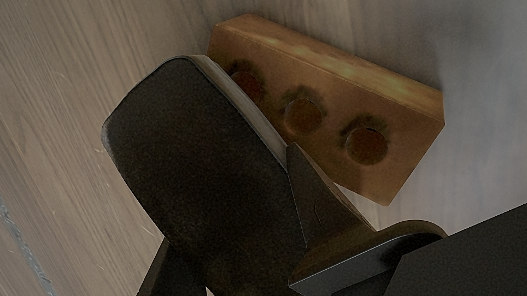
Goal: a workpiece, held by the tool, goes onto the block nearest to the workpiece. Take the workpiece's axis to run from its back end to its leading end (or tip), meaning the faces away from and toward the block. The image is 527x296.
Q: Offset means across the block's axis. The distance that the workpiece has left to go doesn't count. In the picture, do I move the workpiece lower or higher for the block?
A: Move it higher in the picture.

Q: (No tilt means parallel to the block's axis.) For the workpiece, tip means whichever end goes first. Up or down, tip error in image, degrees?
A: Down 8°

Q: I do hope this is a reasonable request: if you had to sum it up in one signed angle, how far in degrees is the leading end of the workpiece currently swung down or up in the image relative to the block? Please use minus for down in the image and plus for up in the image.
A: -8°

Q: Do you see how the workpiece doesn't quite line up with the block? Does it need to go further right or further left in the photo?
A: It needs to go further right.

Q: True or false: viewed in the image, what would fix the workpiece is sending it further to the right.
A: True

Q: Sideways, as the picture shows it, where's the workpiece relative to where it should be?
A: Too far left

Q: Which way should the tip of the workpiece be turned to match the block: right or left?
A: Right
